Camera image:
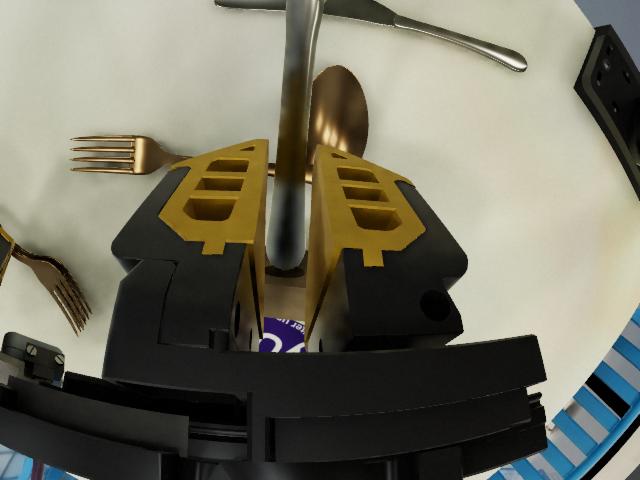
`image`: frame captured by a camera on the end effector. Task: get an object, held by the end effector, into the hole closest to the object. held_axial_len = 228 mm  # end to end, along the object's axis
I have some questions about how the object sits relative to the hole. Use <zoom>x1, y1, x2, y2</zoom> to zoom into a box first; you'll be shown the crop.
<zoom>190, 140, 380, 330</zoom>
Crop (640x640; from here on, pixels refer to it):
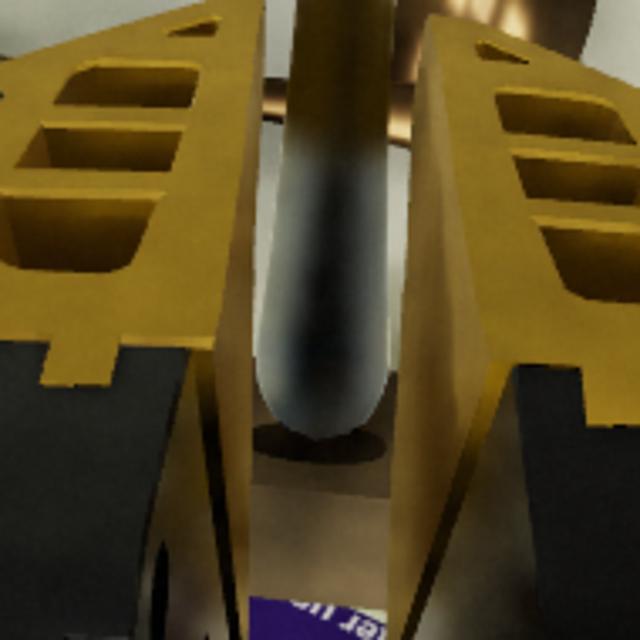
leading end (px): (318, 428)
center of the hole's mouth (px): (316, 442)
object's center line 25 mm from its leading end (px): (327, 293)
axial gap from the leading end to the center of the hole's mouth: 5 mm
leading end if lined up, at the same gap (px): (318, 418)
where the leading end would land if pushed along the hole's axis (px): (316, 452)
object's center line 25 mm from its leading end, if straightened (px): (328, 288)
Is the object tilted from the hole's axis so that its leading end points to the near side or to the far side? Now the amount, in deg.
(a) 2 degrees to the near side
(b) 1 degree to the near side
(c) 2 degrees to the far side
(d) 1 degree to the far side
c
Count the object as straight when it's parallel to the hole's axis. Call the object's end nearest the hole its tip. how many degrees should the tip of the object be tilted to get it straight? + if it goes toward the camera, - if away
+2°
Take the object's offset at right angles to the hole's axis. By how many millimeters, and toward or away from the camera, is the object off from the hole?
2 mm toward the camera.
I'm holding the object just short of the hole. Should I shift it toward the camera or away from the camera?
I should shift it away from the camera.
